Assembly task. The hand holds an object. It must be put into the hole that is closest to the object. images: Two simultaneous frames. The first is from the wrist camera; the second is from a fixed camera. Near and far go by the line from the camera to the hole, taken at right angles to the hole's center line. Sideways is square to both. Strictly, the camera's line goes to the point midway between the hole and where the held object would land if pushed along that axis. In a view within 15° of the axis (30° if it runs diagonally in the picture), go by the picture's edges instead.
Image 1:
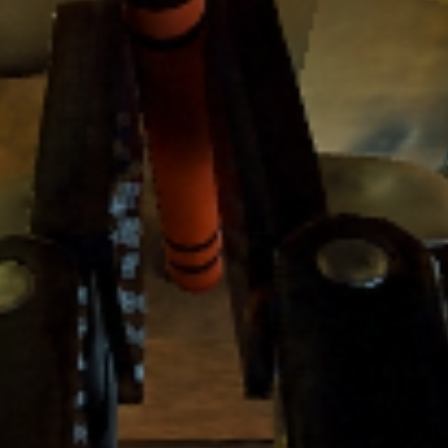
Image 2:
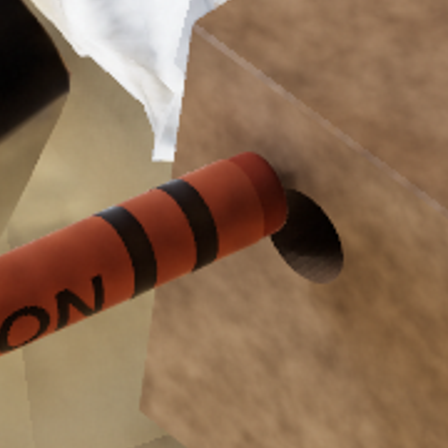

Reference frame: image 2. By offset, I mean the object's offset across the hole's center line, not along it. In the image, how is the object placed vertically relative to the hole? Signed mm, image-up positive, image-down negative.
+5.2 mm

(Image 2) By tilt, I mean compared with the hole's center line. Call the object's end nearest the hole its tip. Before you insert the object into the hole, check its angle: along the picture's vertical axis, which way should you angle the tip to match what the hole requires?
Up

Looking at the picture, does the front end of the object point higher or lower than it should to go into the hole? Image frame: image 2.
lower

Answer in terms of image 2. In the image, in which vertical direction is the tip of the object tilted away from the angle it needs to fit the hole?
Down

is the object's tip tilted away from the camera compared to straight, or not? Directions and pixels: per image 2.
no
